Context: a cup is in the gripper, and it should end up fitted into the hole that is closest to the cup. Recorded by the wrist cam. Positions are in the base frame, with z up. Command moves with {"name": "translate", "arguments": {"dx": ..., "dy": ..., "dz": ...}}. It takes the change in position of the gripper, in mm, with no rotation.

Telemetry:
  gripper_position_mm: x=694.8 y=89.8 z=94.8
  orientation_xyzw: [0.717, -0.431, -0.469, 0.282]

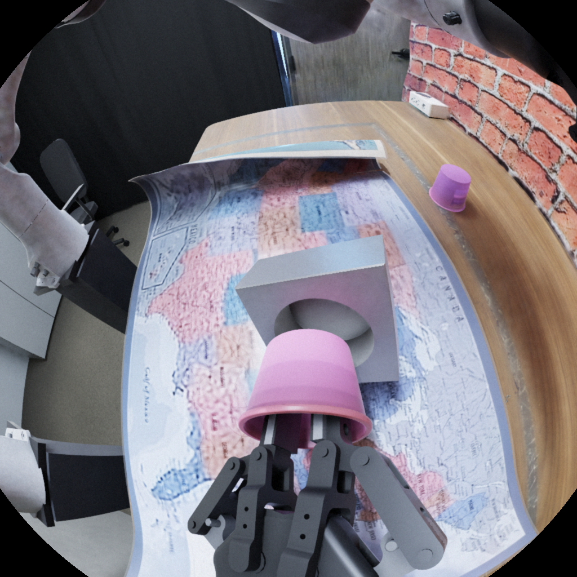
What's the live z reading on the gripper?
94.8

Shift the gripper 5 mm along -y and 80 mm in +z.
{"name": "translate", "arguments": {"dx": 0.0, "dy": -5.0, "dz": 80.0}}
